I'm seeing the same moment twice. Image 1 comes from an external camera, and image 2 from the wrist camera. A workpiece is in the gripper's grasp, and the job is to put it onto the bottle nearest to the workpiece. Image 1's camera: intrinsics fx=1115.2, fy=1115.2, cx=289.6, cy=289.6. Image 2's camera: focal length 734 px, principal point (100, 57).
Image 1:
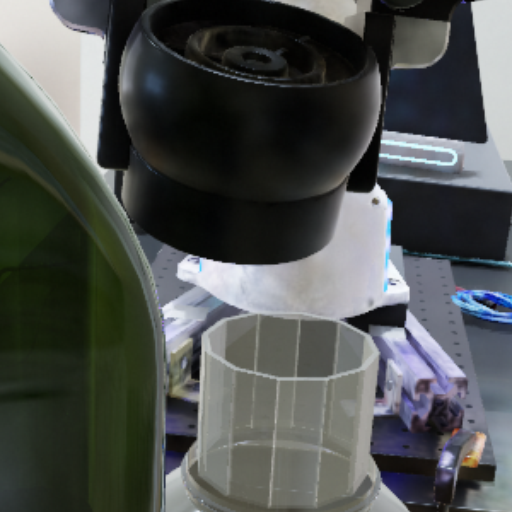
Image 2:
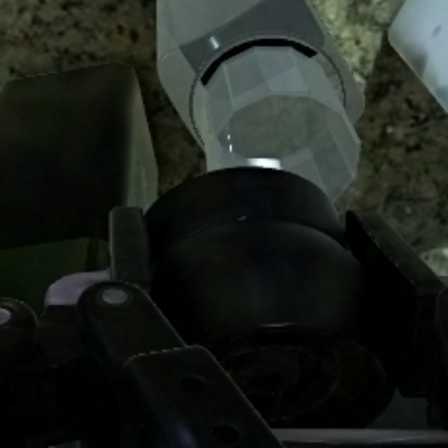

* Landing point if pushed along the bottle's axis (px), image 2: (224, 165)
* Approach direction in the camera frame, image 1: [-0.07, 0.94, 0.34]
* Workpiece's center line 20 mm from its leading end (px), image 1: (244, 123)
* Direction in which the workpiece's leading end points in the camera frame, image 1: [-0.18, 0.82, 0.54]
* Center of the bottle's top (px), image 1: (290, 343)
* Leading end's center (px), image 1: (230, 207)

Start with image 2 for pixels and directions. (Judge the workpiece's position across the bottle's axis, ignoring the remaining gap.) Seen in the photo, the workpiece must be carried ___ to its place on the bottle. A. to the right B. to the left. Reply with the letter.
A

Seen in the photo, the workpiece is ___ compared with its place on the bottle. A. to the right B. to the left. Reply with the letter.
B
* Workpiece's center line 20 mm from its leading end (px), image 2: (251, 312)
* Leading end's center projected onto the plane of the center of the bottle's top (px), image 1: (223, 347)
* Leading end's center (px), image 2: (236, 238)

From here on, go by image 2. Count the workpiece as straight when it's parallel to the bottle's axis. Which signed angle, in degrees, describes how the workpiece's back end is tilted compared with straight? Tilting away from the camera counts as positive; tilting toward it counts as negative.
+14°

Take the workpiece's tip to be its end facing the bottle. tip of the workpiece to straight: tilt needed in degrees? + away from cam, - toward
+14°
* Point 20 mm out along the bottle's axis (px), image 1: (296, 261)
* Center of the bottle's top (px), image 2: (283, 158)
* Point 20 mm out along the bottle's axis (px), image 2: (296, 199)

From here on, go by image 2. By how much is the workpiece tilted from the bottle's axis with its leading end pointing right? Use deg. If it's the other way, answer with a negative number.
-1
